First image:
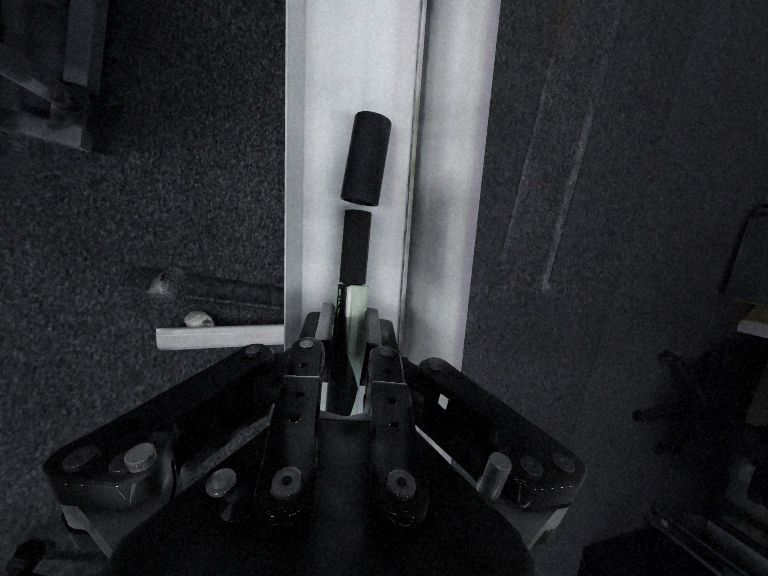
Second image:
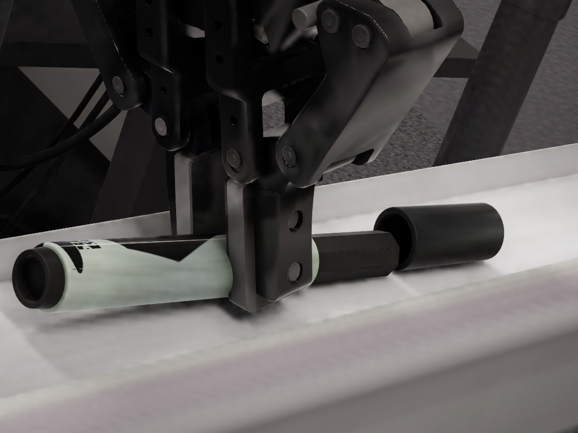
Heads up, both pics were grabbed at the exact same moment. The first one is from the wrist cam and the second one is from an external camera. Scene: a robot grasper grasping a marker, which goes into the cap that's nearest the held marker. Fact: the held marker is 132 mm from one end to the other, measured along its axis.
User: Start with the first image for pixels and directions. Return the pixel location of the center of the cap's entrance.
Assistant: [359, 202]

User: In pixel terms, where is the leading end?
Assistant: [358, 211]

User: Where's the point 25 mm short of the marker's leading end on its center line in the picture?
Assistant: [354, 261]

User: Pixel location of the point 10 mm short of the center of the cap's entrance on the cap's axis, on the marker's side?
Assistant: [355, 222]

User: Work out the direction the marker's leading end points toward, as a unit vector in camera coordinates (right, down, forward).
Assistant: [0.09, -0.99, -0.08]

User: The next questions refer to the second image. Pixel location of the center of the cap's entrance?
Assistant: [393, 239]

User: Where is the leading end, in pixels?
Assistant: [382, 253]

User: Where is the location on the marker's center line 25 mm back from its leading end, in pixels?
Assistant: [325, 257]

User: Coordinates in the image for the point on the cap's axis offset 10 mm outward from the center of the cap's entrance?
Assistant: [369, 241]

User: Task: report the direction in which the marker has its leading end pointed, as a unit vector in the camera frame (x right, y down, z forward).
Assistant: [0.68, -0.03, 0.73]

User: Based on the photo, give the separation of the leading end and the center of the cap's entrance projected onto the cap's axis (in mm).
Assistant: 4.2

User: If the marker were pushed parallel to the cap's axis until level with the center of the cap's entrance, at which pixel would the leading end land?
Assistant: [392, 252]

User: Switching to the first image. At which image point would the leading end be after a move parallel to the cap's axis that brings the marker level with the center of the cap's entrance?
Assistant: [360, 203]

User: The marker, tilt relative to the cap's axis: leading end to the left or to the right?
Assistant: left

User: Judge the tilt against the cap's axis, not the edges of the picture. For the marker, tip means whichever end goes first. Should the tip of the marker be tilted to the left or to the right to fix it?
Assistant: The tip should be tilted to the right.

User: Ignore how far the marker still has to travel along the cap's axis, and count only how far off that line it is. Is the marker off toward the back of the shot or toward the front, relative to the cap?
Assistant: Toward the back

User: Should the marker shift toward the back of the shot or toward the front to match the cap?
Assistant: Toward the front

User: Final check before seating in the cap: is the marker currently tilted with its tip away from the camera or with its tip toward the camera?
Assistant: It is tilted with its tip 3° away from the camera.

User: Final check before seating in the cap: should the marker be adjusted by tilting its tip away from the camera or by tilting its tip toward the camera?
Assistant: It should be adjusted by tilting its tip 3° toward the camera.
